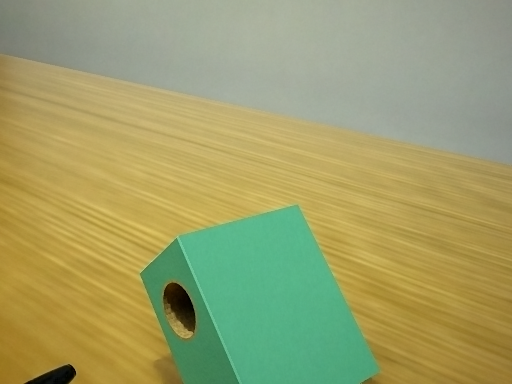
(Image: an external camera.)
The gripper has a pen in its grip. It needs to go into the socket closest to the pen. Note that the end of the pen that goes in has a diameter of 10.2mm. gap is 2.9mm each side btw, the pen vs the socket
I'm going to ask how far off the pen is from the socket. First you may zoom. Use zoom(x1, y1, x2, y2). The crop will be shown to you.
zoom(0, 94, 290, 384)
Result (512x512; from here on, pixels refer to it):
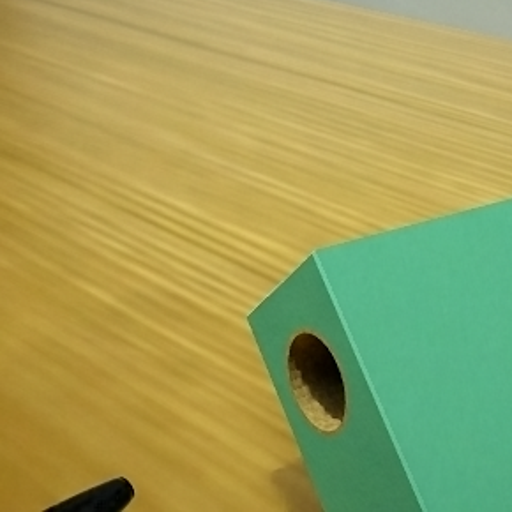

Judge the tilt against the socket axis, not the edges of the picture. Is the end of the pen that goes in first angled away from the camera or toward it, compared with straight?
away

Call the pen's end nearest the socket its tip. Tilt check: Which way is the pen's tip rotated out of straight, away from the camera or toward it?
The tip is rotated 7° away from the camera.

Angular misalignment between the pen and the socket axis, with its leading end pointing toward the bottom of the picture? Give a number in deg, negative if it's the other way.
-14
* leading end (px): (129, 485)
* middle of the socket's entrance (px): (315, 381)
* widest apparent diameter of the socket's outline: 102 px
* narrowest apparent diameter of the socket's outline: 50 px
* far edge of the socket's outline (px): (293, 390)
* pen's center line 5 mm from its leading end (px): (99, 506)
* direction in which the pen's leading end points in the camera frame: [0.58, -0.35, 0.73]
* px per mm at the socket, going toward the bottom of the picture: 6.4
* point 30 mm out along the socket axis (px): (137, 445)
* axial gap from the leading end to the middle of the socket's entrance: 0.0330 m
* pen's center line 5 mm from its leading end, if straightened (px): (93, 499)
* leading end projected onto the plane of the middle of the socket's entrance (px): (327, 409)
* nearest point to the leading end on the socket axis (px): (117, 453)
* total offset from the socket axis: 0.0048 m
